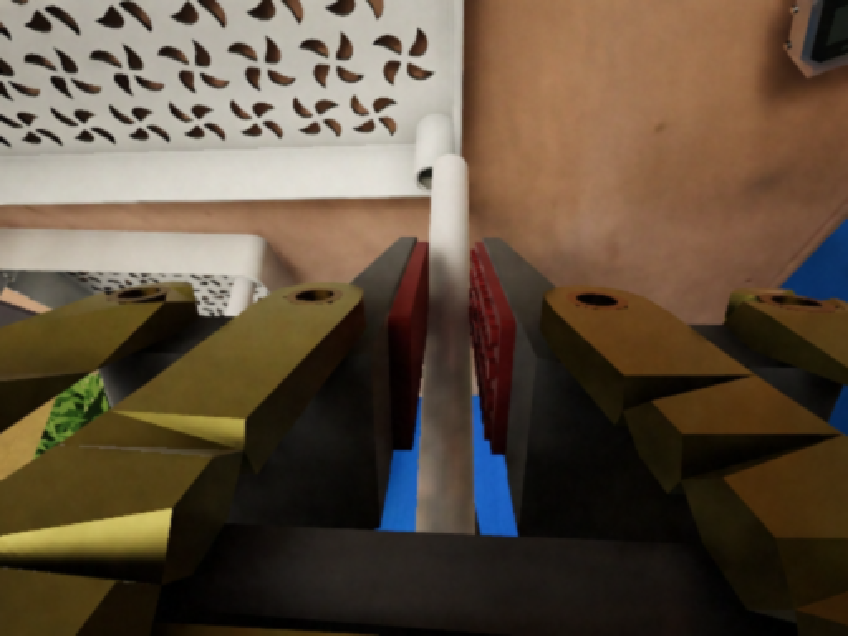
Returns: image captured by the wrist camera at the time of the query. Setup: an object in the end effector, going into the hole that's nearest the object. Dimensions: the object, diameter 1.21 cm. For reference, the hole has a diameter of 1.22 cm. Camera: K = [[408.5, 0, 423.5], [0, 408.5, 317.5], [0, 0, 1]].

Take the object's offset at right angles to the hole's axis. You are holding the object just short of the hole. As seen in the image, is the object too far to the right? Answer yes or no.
Yes
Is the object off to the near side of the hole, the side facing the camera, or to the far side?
near
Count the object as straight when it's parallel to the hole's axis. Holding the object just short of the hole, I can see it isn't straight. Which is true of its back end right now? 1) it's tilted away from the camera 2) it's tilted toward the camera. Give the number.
2
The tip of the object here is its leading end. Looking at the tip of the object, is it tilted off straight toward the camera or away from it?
Away
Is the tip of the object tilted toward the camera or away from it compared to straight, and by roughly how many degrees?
Away from the camera, 9.0°
